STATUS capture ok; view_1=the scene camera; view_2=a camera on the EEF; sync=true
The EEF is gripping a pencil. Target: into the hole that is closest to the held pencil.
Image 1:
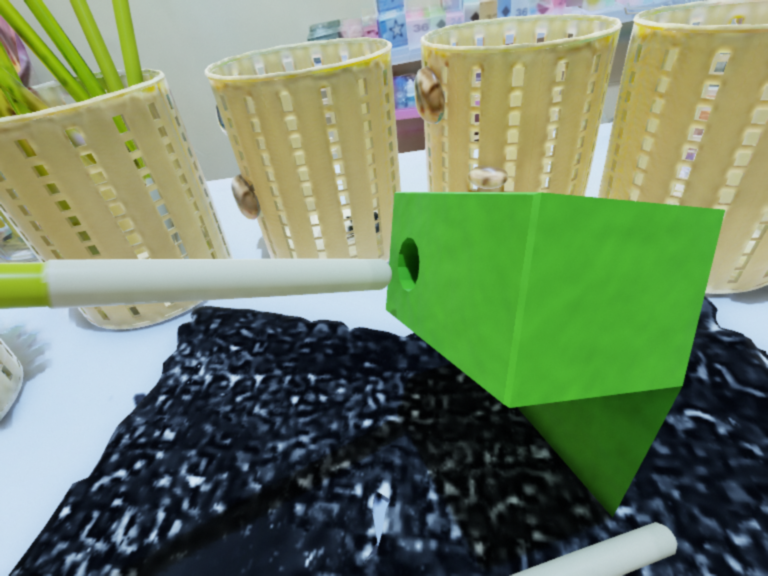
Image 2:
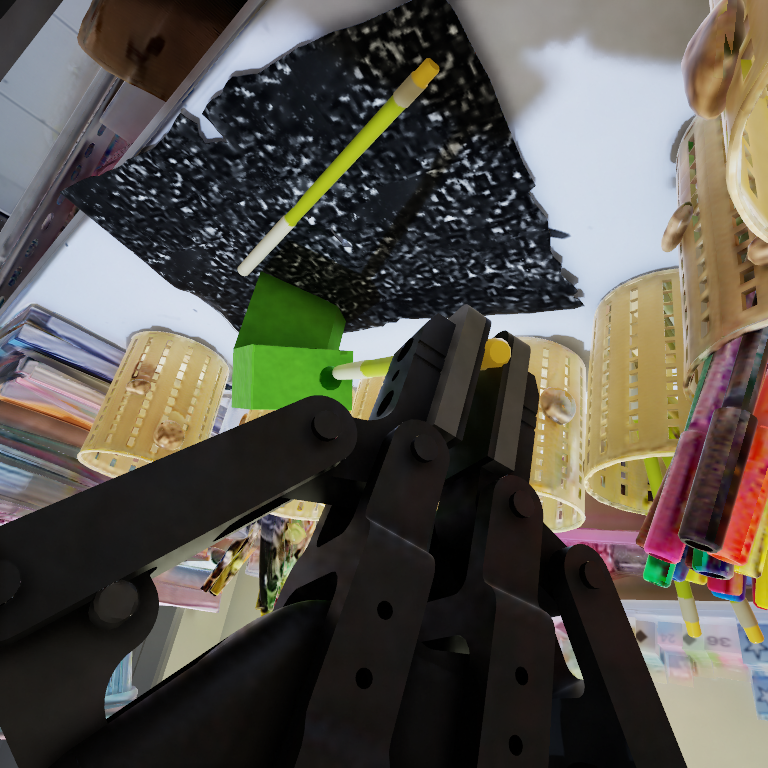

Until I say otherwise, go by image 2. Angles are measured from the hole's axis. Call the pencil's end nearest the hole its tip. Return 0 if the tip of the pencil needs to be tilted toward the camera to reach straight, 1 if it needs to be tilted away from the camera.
0

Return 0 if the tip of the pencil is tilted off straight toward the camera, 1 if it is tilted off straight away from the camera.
1

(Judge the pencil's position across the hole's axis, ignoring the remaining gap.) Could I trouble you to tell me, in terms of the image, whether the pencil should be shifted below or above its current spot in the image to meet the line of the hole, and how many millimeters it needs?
Below, 2.6 mm

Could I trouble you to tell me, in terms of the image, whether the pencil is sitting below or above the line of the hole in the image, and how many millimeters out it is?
Above, 2.6 mm

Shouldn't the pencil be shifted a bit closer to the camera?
Yes

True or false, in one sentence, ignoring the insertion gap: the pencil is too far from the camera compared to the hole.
True, it is too far from the camera.

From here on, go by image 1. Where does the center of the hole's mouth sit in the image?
[408, 264]

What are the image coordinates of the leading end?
[386, 274]

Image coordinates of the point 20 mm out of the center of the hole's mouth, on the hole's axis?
[324, 263]

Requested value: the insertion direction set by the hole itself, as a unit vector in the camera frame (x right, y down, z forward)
[0.94, 0.00, 0.34]

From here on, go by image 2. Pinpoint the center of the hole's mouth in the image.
[330, 378]

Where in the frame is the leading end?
[338, 372]

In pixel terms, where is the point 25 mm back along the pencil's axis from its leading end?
[349, 371]

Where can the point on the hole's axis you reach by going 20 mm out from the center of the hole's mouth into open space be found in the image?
[347, 377]

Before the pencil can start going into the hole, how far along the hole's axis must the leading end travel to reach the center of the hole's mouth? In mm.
4.4 mm

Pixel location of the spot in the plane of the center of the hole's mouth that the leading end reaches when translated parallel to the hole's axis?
[335, 372]

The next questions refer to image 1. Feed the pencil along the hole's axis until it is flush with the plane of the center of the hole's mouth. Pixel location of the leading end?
[403, 274]

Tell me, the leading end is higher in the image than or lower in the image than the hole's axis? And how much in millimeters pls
2.4 mm lower

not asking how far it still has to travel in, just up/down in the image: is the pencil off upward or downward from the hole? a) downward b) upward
a
